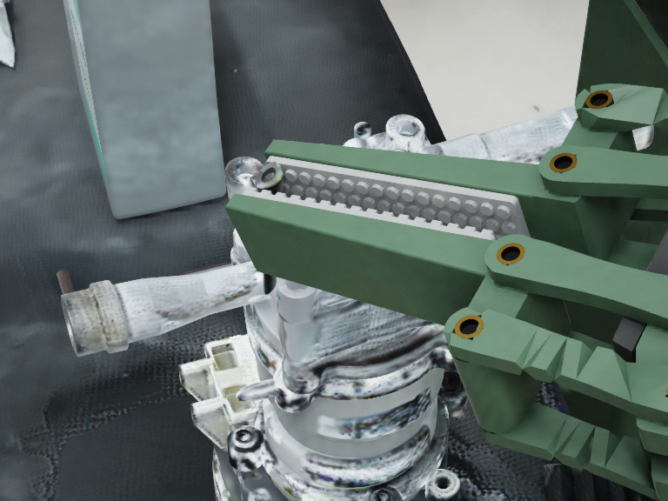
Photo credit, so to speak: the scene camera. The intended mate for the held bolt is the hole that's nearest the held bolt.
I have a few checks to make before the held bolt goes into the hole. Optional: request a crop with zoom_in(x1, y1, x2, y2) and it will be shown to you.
zoom_in(200, 220, 330, 350)
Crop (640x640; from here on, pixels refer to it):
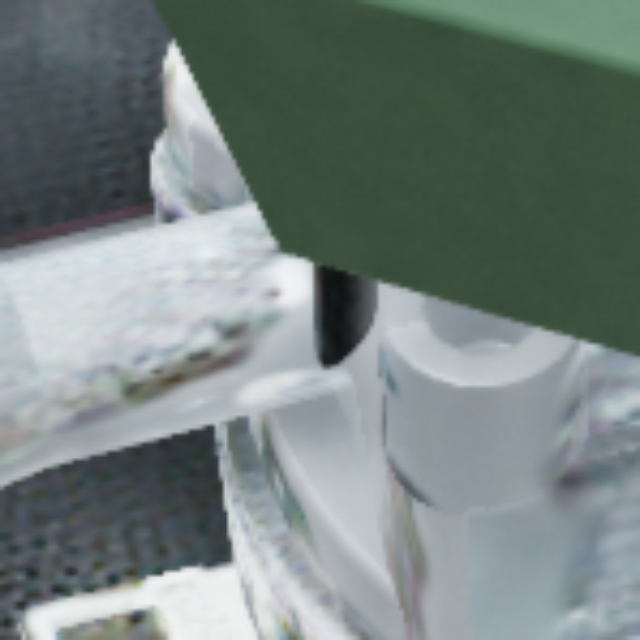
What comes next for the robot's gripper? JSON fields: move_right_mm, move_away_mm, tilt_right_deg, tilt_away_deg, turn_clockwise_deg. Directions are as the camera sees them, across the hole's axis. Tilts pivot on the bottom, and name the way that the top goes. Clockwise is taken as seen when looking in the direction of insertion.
{"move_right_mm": 7.4, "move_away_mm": 8.8, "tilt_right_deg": -2, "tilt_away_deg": 7, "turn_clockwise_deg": 0}
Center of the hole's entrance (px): (483, 304)
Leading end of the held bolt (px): (347, 333)
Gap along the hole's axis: 8.6 mm
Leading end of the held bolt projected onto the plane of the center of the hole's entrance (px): (353, 435)
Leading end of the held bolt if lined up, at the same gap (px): (478, 202)
